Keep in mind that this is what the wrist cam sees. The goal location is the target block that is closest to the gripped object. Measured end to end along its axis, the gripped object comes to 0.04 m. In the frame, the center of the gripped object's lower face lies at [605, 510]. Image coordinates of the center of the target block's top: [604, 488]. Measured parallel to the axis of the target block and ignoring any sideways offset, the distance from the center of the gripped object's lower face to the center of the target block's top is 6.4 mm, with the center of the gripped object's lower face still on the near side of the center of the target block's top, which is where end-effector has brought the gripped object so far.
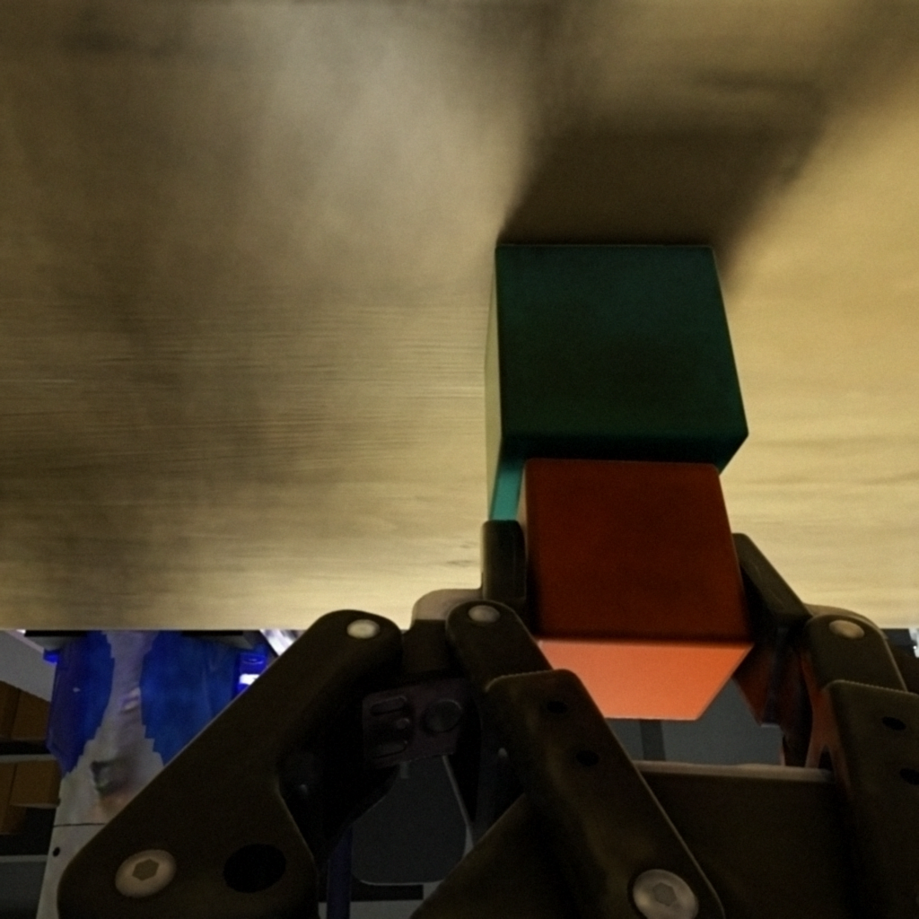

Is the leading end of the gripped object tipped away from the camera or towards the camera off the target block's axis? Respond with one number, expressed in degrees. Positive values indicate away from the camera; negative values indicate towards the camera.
11
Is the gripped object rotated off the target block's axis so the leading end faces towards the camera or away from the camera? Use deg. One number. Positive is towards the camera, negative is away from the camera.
-11
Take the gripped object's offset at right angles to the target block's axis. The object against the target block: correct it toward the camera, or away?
away
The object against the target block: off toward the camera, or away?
toward the camera
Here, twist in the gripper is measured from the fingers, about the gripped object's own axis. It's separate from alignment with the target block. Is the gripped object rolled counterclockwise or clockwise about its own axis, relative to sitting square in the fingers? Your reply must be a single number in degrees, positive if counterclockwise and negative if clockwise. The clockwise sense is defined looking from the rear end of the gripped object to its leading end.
0
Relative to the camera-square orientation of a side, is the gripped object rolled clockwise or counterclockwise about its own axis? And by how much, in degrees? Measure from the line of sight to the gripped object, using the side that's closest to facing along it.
Clockwise, 13°
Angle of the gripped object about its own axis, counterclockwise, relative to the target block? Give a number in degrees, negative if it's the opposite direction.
0
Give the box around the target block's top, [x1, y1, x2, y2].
[487, 435, 752, 530]
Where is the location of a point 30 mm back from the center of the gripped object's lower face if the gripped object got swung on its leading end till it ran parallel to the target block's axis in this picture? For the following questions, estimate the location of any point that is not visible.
[620, 645]
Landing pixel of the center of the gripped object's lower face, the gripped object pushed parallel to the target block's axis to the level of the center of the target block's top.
[603, 483]
